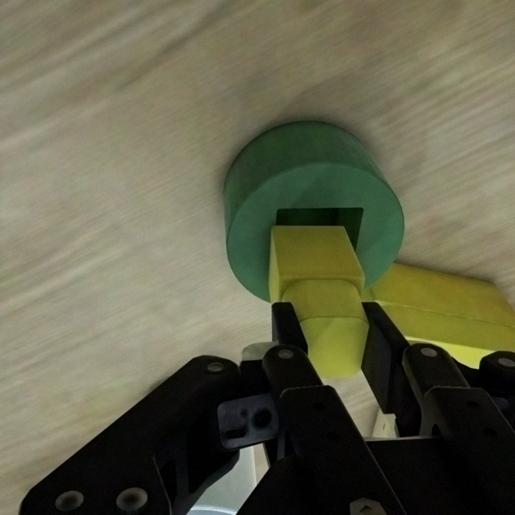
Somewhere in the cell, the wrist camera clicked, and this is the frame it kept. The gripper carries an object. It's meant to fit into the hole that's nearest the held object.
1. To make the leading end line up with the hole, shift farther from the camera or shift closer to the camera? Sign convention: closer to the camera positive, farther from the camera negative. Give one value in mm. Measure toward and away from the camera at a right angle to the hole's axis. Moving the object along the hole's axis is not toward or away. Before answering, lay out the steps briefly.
Leading end at (305, 256), hole at (316, 244)
Gap along the axis ≈ 2.8 mm
Pushed straight in, it lands at (304, 252)
Its miss has a component of 5.0 px farther from the camera
Scale that way ≈ 1.79 px/mm
Offset = 5.0 / 1.79 = 2.8 mm
Answer: 2.8
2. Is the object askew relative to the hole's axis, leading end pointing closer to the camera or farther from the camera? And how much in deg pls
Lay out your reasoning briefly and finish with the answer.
If it were straight, the object would be seen about 39° from end-on
It's seen about 33° from end-on
Its back end leans 39 - 33 = 6° closer to the camera, so its leading end points farther from the camera
Answer: 6° farther
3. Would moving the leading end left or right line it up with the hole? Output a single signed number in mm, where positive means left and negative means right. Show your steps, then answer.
Leading end at (305, 256), hole at (316, 244)
Gap along the axis ≈ 2.8 mm
Pushed straight in, it lands at (304, 252)
Its miss has a component of 13.9 px left
Scale that way ≈ 2.29 px/mm
Offset = 13.9 / 2.29 = 6.1 mm
Answer: -6.1
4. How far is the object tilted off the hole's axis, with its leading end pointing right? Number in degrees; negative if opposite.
1
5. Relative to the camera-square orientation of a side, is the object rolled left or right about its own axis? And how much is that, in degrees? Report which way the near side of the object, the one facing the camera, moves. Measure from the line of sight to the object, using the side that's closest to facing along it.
17° right
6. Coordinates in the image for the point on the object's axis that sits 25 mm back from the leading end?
(313, 290)
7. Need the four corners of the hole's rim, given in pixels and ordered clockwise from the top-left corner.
(276, 208), (364, 207), (350, 275), (272, 277)
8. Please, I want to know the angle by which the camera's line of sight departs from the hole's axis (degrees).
38
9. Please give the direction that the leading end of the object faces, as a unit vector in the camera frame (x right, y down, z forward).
[-0.05, -0.53, 0.84]
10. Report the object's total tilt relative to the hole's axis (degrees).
6
